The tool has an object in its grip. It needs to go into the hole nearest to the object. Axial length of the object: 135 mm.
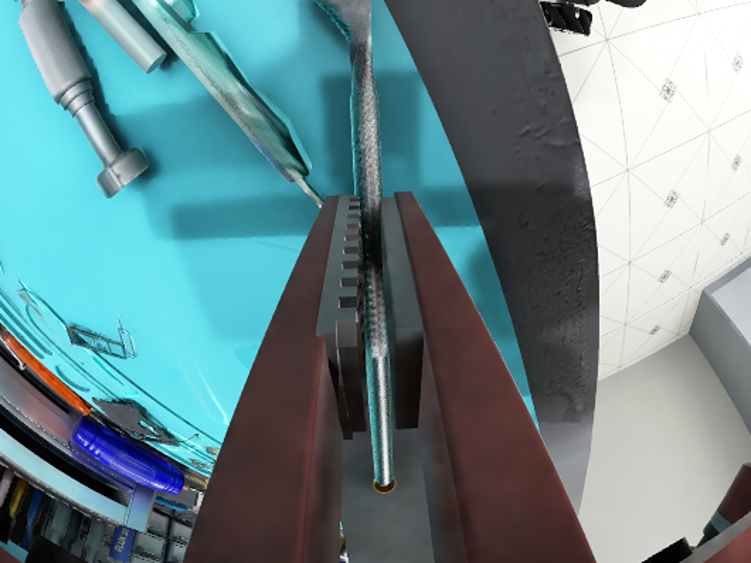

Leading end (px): [384, 479]
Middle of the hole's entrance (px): [384, 483]
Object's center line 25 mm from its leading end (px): [380, 419]
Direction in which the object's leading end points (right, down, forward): [0.05, 0.98, 0.21]
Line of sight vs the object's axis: 39°
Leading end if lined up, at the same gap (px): [384, 481]
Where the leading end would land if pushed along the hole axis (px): [384, 480]
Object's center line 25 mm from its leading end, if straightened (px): [384, 449]

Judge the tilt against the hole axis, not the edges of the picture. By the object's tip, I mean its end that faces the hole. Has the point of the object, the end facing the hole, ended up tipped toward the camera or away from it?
Toward the camera

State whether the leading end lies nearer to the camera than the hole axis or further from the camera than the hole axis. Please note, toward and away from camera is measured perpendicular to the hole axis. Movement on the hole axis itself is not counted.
Further

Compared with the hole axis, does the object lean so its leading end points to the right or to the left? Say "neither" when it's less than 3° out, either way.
neither

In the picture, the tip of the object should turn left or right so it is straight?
left
